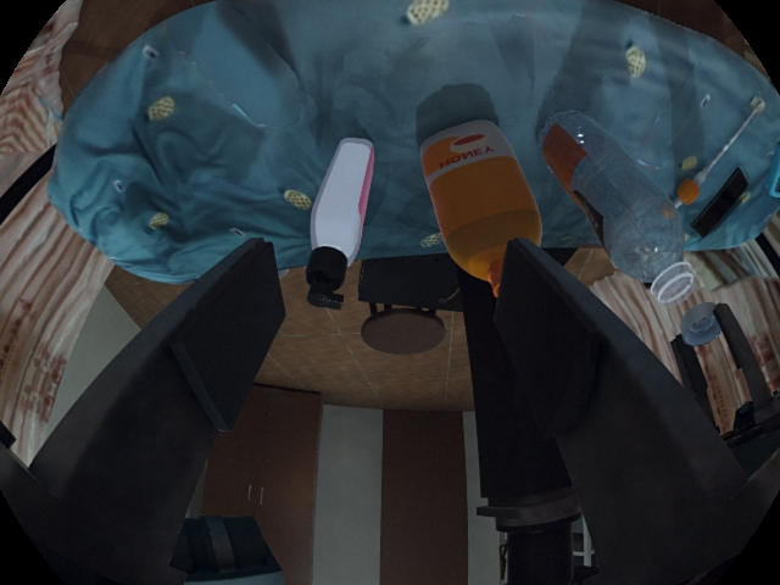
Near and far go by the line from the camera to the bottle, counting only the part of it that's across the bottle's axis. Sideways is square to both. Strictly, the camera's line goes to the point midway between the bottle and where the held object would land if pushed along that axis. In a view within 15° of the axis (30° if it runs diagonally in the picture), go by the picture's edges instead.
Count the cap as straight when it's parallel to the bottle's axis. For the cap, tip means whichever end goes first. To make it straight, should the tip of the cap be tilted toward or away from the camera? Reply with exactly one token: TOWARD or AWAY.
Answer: TOWARD
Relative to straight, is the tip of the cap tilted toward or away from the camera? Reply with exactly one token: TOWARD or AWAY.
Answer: AWAY
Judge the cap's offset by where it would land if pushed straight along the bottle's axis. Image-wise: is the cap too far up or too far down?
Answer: Too far up
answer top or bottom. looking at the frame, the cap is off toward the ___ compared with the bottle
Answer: top
